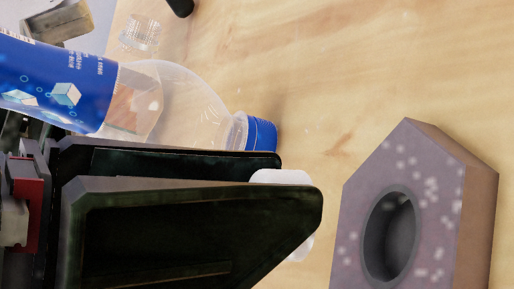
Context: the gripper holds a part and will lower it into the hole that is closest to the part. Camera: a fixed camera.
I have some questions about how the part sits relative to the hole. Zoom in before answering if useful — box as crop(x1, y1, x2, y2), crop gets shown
crop(210, 49, 450, 289)
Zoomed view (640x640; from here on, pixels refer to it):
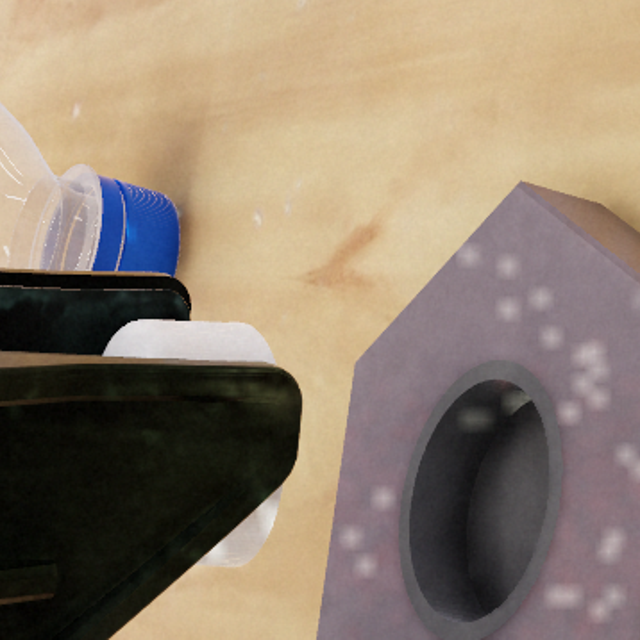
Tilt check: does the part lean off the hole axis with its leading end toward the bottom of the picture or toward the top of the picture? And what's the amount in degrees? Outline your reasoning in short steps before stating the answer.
Leading end at (235, 444)
10 mm back along its center line: (161, 441)
If it were straight, that would be at (164, 428)
The difference has a component of 13.7 px toward the bottom of the picture
At about 8.14 px/mm, that's 13.7 / 8.14 = 1.7 mm
Its rear end leans asin(1.7 / 10) = 10° that way, so its leading end points toward the top of the picture
So: Up, 10 degrees
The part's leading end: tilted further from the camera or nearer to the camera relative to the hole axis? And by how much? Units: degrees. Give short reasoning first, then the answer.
If it were straight, the part would be seen about 64° from end-on
It's seen about 66° from end-on
Its rear end leans 66 - 64 = 2° further from the camera, so its leading end points nearer to the camera
So: Nearer, 2 degrees
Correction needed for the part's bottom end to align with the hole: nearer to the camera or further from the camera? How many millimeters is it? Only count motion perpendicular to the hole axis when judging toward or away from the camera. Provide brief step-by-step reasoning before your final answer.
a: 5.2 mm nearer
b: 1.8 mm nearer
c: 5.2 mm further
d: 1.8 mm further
Leading end at (235, 444), hole at (476, 499)
Gap along the axis ≈ 32.4 mm
Pushed straight in, it lands at (455, 492)
Its miss has a component of 21.9 px further from the camera
Scale that way ≈ 4.18 px/mm
Offset = 21.9 / 4.18 = 5.2 mm
So: a
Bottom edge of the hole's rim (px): (450, 620)
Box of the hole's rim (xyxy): [409, 379, 549, 622]
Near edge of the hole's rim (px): (545, 515)
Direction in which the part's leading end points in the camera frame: [0.94, 0.06, 0.35]
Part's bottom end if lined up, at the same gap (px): (253, 450)
